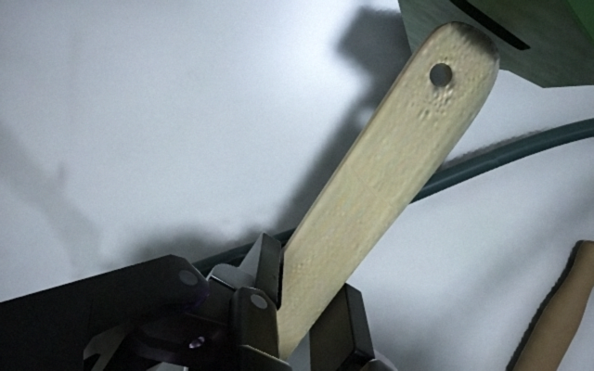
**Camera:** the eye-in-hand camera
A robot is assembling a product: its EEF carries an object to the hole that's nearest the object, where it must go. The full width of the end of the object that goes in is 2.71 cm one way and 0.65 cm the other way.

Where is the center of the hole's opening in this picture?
(486, 22)

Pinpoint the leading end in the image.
(479, 32)

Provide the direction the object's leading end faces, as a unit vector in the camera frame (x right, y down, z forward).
[0.55, -0.82, -0.13]

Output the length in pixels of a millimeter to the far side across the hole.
1.2

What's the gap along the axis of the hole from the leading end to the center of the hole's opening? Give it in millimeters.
2 mm

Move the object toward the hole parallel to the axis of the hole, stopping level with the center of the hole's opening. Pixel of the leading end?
(484, 26)

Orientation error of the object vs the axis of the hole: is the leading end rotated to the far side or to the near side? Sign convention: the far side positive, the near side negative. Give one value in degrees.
1

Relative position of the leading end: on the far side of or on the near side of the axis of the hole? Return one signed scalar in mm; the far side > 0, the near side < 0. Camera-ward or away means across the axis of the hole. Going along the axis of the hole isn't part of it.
4

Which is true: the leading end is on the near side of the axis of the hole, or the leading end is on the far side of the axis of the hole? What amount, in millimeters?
Far side, 4 mm

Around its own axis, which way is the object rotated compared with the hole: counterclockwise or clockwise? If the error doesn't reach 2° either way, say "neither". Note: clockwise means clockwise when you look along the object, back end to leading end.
Clockwise

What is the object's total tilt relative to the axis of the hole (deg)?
1°
